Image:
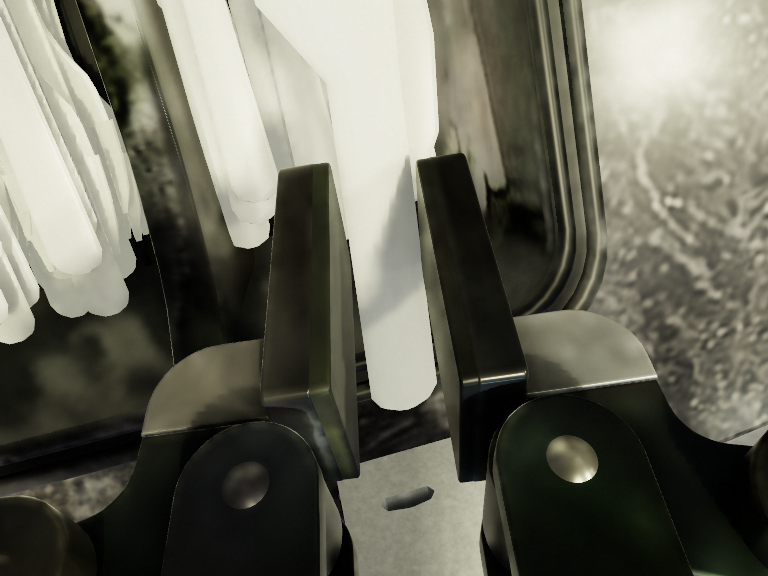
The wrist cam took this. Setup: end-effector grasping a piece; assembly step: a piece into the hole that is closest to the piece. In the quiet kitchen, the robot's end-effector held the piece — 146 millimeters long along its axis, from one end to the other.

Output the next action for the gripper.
Swing the piece's rear end 8° closer to the camera, pivoting on its leading end. Move the piece 0.005 m left and 0.005 m farther from the camera. Then push it straight in.
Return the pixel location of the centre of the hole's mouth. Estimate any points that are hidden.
[408, 499]
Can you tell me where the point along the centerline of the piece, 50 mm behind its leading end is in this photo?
[372, 201]
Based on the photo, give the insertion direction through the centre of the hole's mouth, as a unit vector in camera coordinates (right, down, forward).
[0.12, 0.62, 0.78]
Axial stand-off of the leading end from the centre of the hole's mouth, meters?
0.066 m
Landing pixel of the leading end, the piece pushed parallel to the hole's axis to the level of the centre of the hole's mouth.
[427, 513]
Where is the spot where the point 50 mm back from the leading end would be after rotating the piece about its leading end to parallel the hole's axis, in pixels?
[375, 233]
